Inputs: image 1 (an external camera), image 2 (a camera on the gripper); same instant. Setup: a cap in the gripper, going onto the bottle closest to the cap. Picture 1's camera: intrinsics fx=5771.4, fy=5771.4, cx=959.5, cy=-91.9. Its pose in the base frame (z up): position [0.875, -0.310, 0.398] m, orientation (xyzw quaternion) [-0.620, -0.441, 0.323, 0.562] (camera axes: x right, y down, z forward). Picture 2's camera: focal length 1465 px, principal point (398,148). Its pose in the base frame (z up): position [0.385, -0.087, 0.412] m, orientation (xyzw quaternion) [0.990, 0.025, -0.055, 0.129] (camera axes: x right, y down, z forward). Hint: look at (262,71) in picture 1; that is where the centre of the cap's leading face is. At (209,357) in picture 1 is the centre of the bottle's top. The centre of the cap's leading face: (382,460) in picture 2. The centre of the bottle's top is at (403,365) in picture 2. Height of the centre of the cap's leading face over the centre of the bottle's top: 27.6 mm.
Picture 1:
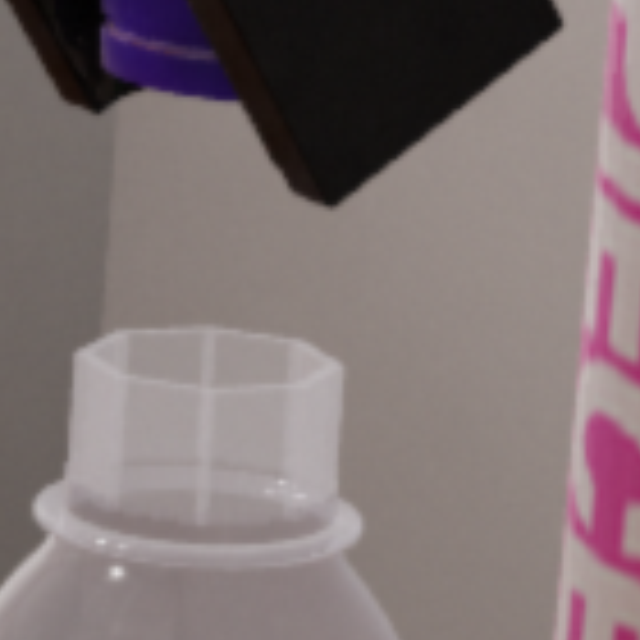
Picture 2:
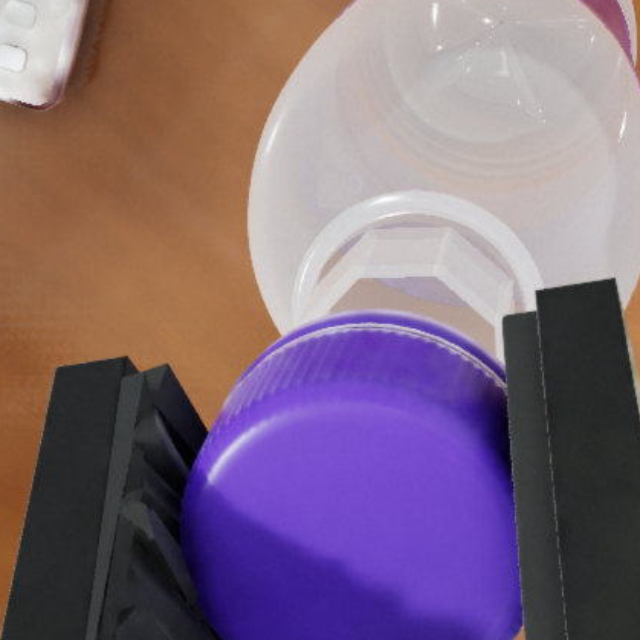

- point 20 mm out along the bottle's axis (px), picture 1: (225,148)
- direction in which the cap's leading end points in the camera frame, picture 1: [-0.08, 0.98, 0.17]
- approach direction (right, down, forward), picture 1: [-0.09, 0.98, 0.16]
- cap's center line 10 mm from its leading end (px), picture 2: (367,516)
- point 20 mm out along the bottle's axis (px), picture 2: (379,448)
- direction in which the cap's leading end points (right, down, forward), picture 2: [0.12, -0.27, 0.96]
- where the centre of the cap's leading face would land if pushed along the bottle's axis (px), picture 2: (414,343)
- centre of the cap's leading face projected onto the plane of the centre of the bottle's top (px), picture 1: (240,360)
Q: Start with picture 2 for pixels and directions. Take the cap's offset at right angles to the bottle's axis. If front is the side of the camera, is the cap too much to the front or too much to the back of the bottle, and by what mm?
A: Too much to the front, 2.8 mm.
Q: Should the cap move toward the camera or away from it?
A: away
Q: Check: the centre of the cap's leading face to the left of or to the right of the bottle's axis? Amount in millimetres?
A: 0.5 mm right
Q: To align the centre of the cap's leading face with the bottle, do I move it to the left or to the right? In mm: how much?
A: 0.5 mm left
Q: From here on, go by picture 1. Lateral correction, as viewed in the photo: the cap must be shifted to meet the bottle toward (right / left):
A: Left
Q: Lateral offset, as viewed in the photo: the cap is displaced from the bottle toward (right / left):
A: Right
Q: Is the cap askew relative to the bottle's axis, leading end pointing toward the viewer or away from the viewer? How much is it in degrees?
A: 0.3° away
